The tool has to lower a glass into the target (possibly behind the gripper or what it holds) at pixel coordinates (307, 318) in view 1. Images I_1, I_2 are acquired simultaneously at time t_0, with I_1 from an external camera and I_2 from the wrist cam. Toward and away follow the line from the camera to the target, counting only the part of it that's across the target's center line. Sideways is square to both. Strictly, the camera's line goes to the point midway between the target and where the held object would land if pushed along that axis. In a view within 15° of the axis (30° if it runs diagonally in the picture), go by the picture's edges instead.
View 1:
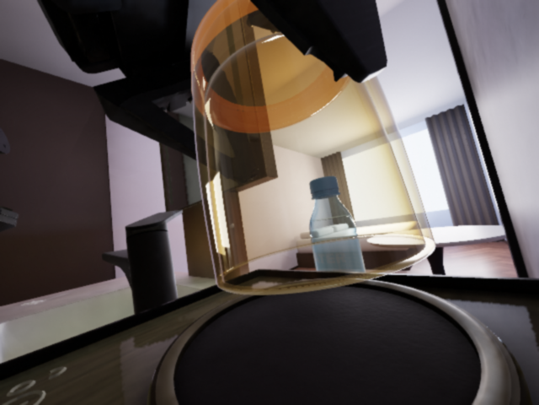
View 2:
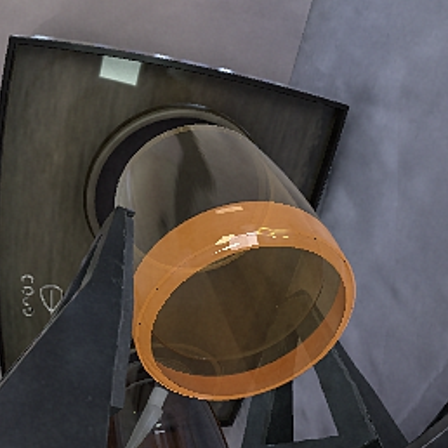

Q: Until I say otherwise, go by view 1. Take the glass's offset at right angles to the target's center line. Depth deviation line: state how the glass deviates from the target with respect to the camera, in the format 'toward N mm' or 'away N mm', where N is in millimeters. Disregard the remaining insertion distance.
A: away 4.8 mm
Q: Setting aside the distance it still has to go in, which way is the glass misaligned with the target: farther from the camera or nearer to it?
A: Farther
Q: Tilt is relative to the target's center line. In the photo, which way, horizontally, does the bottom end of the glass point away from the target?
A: Right
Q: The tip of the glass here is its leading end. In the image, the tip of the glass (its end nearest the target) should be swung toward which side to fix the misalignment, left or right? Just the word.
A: left
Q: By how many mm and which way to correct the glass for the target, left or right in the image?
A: 6.3 mm left
